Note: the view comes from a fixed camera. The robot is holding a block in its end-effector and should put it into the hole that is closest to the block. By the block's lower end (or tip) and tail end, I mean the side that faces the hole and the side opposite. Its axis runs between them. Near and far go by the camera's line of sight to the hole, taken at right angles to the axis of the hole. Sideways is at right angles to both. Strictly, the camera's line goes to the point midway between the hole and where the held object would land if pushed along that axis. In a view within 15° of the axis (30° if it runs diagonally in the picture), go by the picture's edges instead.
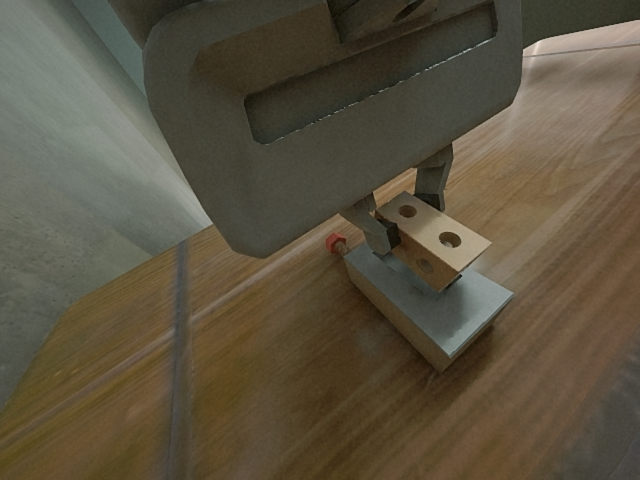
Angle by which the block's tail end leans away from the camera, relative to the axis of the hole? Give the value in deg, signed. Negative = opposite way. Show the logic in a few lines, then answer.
Lower end at (414, 250)
30 mm back along its center line: (427, 224)
If it were straight, that would be at (417, 219)
The difference has a component of 3.6 px toward the camera
At about 1.06 px/mm, that's 3.6 / 1.06 = 3.4 mm
Its tail end leans asin(3.4 / 30) = 7° that way, so its lower end points away from the camera
Answer: -7
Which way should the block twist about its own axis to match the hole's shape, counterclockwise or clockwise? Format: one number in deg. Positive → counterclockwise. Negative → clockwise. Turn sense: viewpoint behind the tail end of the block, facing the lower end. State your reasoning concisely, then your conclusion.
Across its lower end, its midline runs from (384, 226) to (453, 280)
Matched to the hole, that would run from (385, 226) to (452, 280)
So it's rolled about 1° counterclockwise
Answer: -1
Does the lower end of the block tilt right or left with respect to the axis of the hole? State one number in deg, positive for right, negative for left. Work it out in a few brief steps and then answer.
Lower end at (414, 250)
30 mm back along its center line: (427, 224)
If it were straight, that would be at (417, 219)
The difference has a component of 10.4 px right
At about 1.79 px/mm, that's 10.4 / 1.79 = 5.8 mm
Its tail end leans asin(5.8 / 30) = 11° that way, so its lower end points left
Answer: -11
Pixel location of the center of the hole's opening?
(411, 262)
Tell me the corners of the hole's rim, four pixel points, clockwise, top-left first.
(371, 252), (396, 235), (463, 275), (433, 301)
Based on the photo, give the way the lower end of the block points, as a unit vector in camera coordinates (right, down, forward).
[0.15, 0.57, 0.81]
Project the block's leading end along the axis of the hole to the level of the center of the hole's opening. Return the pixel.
(413, 264)
